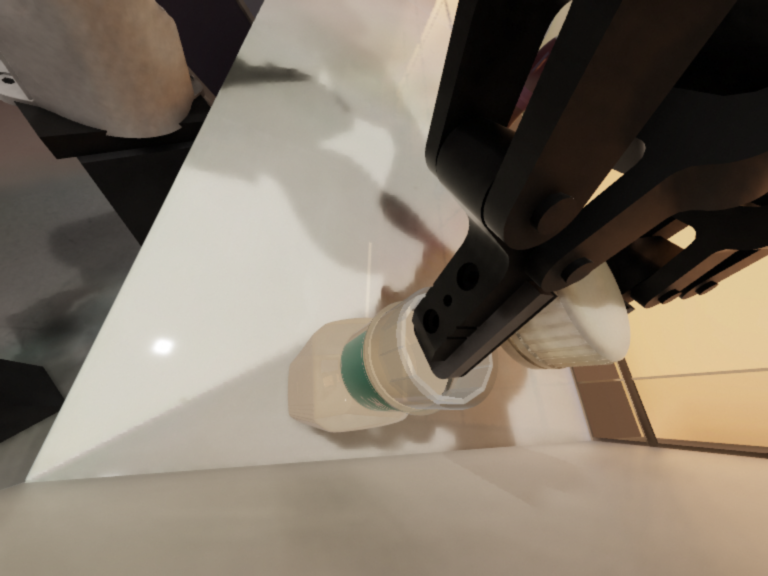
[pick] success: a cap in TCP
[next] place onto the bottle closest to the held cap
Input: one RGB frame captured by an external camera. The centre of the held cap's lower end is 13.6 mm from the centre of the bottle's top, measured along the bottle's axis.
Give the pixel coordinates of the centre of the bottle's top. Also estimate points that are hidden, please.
[450, 342]
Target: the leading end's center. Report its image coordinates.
[520, 302]
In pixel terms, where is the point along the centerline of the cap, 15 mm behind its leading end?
[573, 287]
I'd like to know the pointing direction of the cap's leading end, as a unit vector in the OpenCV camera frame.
[-0.52, 0.31, 0.80]
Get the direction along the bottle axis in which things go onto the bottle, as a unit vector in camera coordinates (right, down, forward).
[-0.42, 0.39, 0.82]
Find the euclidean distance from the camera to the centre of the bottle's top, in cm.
8.4 cm
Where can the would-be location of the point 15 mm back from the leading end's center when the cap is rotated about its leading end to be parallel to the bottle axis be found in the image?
[568, 283]
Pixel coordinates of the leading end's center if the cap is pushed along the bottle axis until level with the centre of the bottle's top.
[488, 314]
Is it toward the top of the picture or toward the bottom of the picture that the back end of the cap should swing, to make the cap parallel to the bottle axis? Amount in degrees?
Up, 6°
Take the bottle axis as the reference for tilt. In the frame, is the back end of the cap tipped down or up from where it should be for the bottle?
down
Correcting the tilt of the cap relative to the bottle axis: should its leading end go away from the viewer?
Yes
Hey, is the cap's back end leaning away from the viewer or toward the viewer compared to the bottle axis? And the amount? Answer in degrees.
Away, 5°
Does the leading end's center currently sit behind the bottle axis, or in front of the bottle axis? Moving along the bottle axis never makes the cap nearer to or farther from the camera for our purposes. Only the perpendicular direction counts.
Behind
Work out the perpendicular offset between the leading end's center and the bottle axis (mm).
22.2 mm
